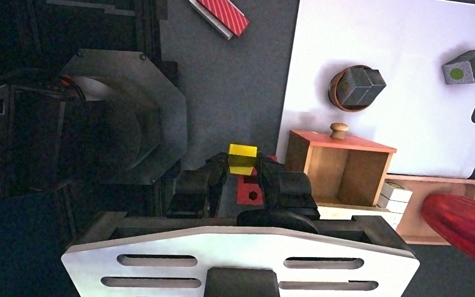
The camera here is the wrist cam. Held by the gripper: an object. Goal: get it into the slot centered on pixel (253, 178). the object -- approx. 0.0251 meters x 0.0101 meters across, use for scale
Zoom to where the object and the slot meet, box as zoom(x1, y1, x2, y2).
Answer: zoom(210, 100, 310, 200)
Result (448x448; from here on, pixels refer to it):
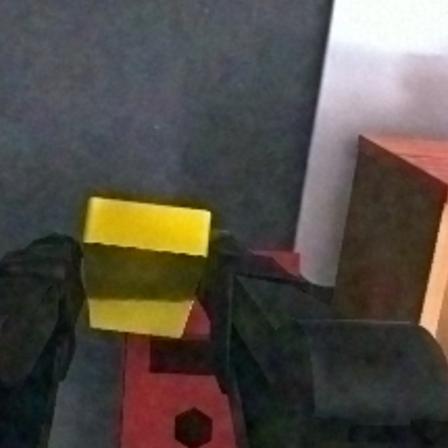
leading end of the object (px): (137, 316)
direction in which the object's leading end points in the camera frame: [-0.01, 0.34, 0.94]
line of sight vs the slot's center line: 8.7°
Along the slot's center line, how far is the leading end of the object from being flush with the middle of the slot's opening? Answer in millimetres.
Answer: Unclear when looking along the axis: roughly 20 to 48 mm. A look from the side would settle it.
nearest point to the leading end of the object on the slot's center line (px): (202, 342)
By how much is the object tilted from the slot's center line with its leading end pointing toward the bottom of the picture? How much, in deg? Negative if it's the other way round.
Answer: 3.6
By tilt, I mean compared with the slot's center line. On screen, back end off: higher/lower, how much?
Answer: Higher, 3.6°
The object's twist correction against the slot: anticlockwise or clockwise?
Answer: The twist correction is anticlockwise.
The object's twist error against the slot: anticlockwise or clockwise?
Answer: The twist error is clockwise.
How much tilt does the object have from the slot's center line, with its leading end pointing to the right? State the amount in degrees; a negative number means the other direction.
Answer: -0.7
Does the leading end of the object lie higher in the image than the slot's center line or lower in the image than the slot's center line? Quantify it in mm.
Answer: higher, 7.3 mm
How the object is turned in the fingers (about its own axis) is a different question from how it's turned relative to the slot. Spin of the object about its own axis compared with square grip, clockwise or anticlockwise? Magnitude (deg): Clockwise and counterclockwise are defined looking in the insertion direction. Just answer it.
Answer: clockwise, 5.3°
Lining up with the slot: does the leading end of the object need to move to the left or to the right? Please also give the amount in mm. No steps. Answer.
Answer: right, 17.7 mm
